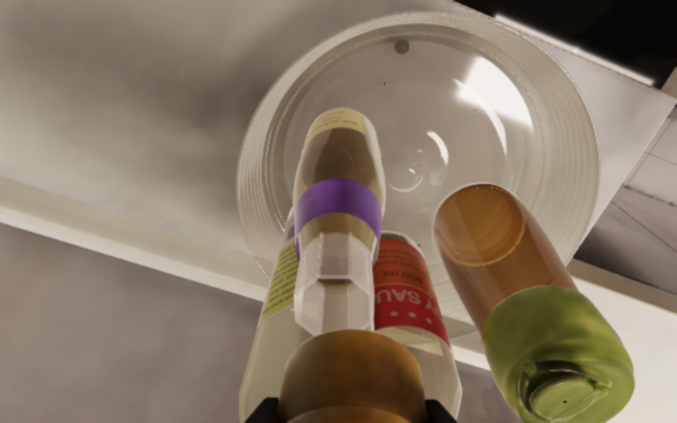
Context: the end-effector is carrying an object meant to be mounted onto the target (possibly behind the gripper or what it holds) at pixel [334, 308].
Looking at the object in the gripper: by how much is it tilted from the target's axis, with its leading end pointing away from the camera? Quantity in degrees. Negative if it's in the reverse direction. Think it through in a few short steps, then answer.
If it were straight, the object would be seen about 45° from end-on
It's seen about 51° from end-on
Its tail end leans 51 - 45 = 6° away from the camera, so its leading end points toward the camera
=> -6

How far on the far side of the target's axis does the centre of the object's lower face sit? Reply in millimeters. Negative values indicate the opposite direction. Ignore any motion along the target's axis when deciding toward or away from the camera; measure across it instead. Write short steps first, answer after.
Leading end at (352, 377), target at (334, 308)
Gap along the axis ≈ 37.9 mm
Pushed straight on, it lands at (351, 288)
Its miss has a component of 20.7 px toward the camera
Scale that way ≈ 2.5 px/mm
Offset = 20.7 / 2.5 = 8.3 mm
=> -8.3

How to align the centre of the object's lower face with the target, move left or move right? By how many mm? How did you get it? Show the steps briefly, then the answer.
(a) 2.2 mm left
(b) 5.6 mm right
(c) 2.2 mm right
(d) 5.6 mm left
Leading end at (352, 377), target at (334, 308)
Gap along the axis ≈ 37.9 mm
Pushed straight on, it lands at (351, 288)
Its miss has a component of 17.0 px right
Scale that way ≈ 3.05 px/mm
Offset = 17.0 / 3.05 = 5.6 mm
=> d

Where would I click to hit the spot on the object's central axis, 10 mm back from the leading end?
(351, 413)

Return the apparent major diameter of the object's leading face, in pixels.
137 px

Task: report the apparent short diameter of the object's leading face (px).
92 px

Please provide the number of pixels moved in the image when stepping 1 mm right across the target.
3.0

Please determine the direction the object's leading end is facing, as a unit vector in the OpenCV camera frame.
[0.04, -0.51, 0.86]
